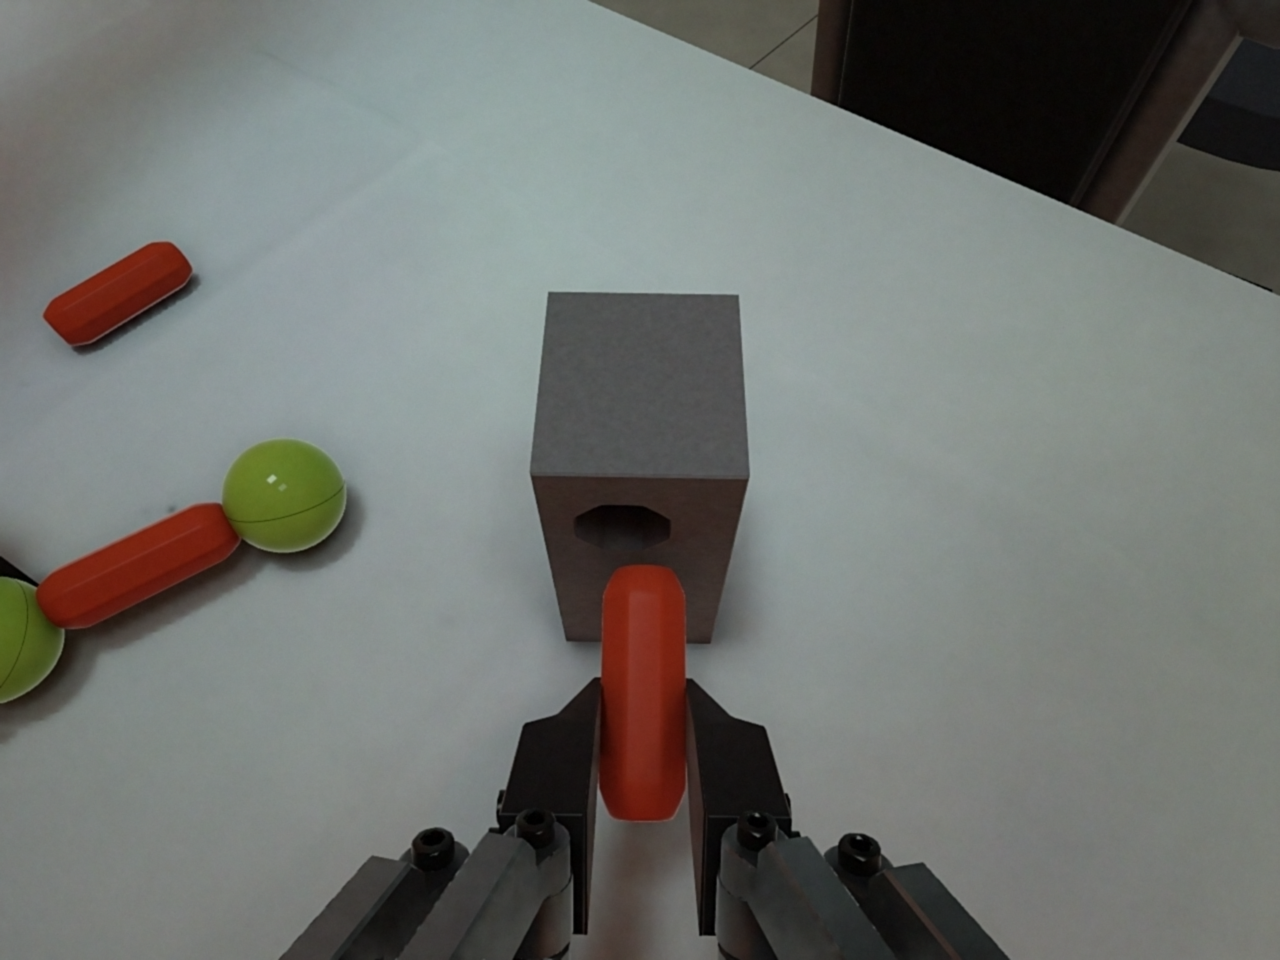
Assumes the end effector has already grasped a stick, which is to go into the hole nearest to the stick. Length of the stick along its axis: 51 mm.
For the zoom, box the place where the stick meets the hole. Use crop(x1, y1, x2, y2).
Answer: crop(400, 420, 910, 930)
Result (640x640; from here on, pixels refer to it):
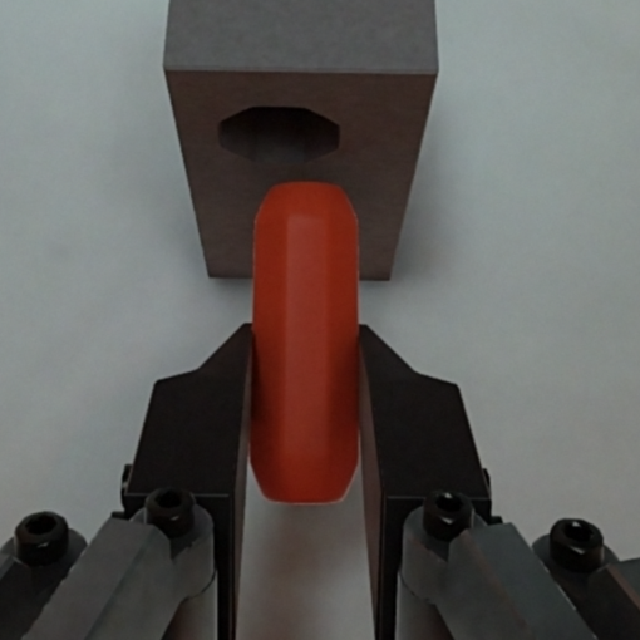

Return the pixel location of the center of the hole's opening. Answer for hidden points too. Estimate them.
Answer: [279, 136]

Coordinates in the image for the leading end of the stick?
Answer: [306, 188]

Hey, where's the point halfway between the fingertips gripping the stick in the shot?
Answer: [304, 335]

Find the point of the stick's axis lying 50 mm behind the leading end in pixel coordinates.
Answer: [303, 495]

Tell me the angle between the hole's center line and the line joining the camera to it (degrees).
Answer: 63°

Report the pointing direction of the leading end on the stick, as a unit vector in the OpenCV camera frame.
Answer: [0.01, -0.95, 0.32]

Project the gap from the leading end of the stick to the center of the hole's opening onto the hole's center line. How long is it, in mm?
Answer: 7.1 mm

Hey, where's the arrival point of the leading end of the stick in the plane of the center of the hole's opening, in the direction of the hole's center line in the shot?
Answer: [307, 152]

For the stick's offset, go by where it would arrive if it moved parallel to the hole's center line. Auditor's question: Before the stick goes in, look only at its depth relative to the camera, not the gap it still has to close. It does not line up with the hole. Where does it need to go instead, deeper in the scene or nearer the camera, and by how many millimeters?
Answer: Nearer the camera, 5.9 mm

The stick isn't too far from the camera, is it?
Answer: Yes, it is.

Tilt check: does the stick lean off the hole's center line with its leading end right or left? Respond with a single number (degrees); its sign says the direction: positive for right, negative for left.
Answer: -1

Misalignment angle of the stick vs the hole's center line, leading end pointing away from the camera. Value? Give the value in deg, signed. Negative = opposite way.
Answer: -12

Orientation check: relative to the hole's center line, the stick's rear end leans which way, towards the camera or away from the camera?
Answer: away
